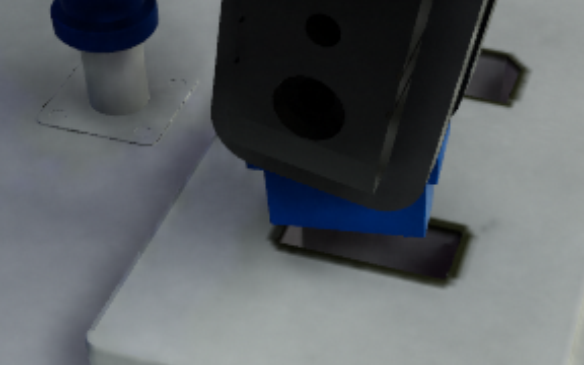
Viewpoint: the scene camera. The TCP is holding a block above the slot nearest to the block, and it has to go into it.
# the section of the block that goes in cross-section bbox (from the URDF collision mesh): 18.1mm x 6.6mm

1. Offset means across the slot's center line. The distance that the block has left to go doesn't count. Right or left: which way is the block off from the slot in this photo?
It's off to the left.
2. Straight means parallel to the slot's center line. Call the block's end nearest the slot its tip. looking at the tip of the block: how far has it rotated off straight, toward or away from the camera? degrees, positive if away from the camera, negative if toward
-2°
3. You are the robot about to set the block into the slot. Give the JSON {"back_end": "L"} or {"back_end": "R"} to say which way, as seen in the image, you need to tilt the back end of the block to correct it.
{"back_end": "R"}
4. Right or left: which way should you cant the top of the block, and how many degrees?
Right, 3 degrees
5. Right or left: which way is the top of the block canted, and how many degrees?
Left, 3 degrees
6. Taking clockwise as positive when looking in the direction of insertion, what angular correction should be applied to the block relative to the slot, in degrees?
7°
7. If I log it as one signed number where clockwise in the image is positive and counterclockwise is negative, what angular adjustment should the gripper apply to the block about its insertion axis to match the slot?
7°
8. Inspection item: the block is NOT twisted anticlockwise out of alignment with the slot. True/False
False
